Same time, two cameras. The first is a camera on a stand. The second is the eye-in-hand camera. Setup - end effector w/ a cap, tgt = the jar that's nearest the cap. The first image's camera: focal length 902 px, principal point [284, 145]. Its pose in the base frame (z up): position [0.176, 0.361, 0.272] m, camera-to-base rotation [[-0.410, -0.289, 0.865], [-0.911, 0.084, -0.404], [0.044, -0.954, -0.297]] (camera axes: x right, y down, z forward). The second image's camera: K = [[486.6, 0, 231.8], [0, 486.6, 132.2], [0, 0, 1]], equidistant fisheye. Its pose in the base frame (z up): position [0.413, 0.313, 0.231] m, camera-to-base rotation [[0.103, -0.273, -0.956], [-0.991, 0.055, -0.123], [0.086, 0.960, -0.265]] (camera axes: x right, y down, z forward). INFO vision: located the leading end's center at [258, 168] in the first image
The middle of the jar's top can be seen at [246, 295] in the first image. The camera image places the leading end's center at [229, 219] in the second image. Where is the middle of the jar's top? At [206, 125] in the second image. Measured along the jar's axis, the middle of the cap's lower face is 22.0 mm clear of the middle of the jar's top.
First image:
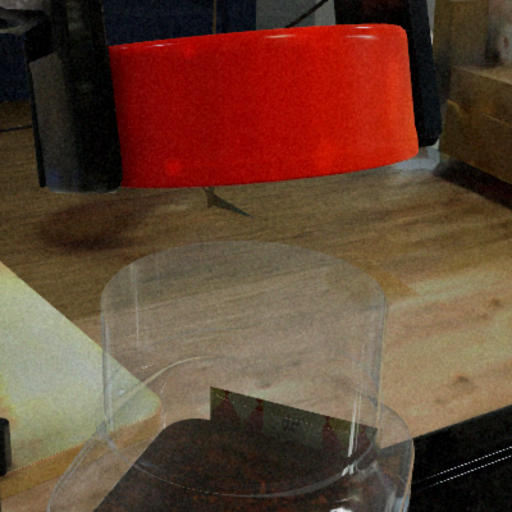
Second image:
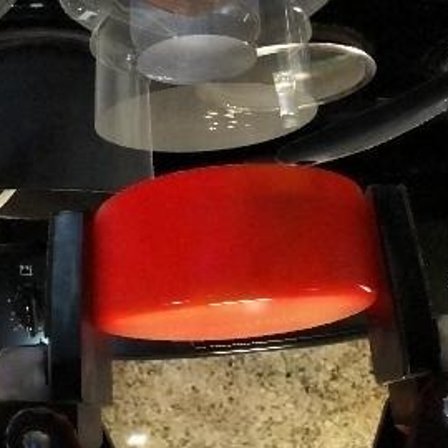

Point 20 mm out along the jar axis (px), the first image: [250, 188]
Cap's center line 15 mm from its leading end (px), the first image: [250, 81]
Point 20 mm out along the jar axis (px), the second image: [213, 213]
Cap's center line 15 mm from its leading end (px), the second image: [235, 289]
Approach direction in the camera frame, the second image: [-0.09, -0.96, 0.26]
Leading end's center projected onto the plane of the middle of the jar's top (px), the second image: [221, 119]
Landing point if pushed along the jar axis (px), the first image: [254, 283]
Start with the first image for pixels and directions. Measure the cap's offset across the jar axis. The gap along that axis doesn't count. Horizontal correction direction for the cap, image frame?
left
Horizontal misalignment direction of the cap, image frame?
right
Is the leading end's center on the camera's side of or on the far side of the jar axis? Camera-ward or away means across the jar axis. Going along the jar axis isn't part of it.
Far side
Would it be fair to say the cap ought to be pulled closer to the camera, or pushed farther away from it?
pulled
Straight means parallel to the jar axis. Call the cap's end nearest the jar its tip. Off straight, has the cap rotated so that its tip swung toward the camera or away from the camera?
Toward the camera
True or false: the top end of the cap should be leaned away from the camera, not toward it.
False
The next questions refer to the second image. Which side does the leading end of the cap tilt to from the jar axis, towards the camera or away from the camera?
Away
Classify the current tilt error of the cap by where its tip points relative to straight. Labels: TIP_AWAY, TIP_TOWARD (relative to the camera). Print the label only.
TIP_AWAY
